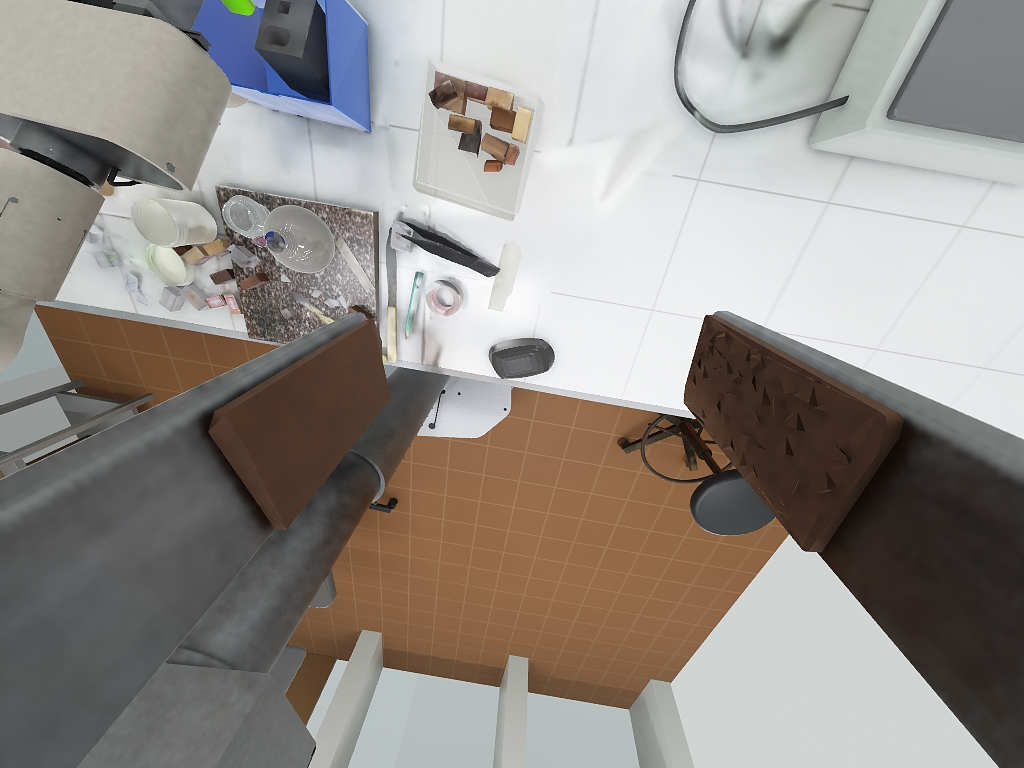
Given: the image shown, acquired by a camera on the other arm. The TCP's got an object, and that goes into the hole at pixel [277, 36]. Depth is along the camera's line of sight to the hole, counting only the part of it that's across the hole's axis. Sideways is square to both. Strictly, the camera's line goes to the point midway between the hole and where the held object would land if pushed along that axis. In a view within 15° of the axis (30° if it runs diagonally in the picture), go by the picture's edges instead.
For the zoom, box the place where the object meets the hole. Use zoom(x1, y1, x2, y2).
zoom(200, 0, 310, 110)
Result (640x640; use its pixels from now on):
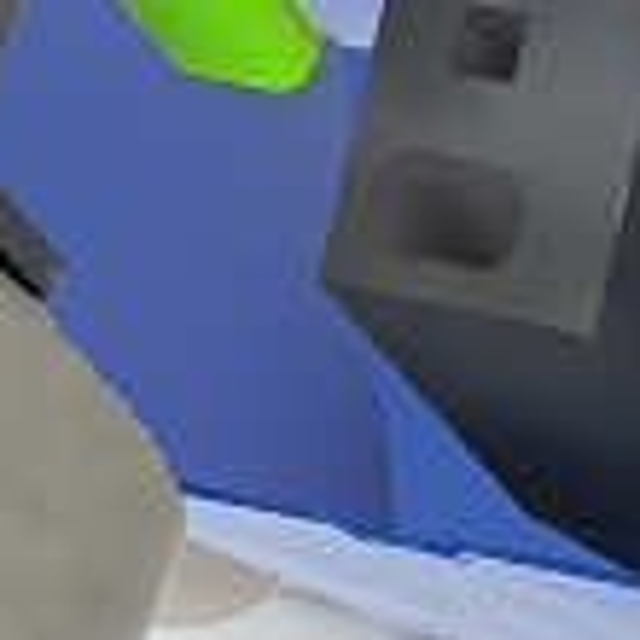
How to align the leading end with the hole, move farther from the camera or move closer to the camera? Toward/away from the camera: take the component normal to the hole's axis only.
Closer
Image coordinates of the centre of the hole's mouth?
[450, 210]
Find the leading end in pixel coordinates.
[254, 47]
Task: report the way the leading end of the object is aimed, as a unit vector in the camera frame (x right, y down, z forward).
[0.11, -0.02, 0.99]
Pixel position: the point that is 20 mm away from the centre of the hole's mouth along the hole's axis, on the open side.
[338, 70]
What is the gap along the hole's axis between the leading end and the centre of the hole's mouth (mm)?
21.5 mm
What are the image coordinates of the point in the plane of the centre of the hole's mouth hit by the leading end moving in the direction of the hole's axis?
[379, 199]
